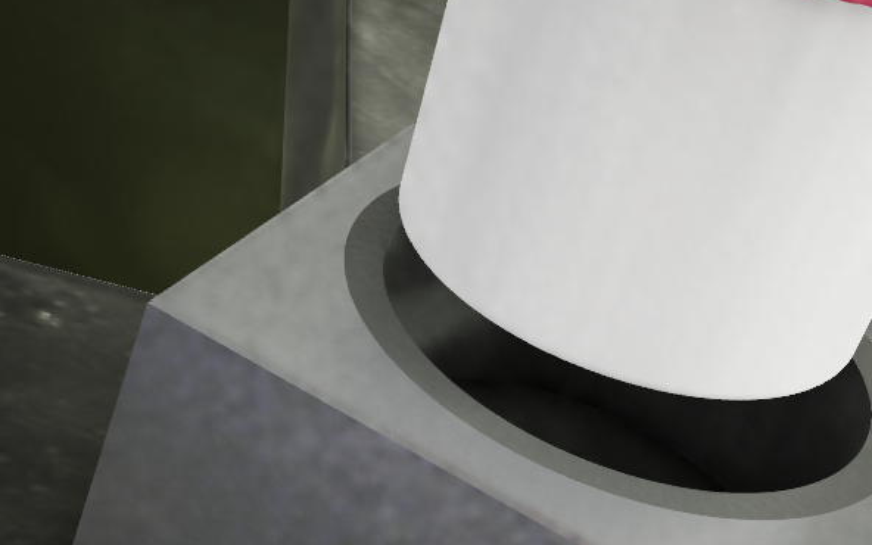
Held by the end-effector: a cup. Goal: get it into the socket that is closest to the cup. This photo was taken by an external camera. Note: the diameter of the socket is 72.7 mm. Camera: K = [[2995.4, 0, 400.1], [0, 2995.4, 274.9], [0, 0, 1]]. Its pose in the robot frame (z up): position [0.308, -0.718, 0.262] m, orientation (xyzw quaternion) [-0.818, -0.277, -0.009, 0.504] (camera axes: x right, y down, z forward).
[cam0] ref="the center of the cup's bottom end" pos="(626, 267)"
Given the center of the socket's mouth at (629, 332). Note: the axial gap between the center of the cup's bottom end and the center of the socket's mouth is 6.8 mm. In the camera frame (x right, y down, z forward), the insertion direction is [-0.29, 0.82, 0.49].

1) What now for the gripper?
Move the cup 4 mm right and 5 mm toward the camera. Then push it straight in.
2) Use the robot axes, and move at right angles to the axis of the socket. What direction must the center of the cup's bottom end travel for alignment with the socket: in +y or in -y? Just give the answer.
-y
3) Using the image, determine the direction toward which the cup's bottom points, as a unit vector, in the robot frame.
[0.03, -0.02, -1.00]
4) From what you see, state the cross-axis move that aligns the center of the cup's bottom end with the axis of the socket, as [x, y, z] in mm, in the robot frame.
[4.8, -3.9, 0.0]
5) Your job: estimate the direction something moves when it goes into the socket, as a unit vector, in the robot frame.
[0.00, 0.00, -1.00]
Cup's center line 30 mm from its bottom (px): (695, 83)
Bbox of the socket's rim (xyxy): [383, 190, 870, 492]
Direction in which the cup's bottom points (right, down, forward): [-0.28, 0.84, 0.47]
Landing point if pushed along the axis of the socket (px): (610, 307)
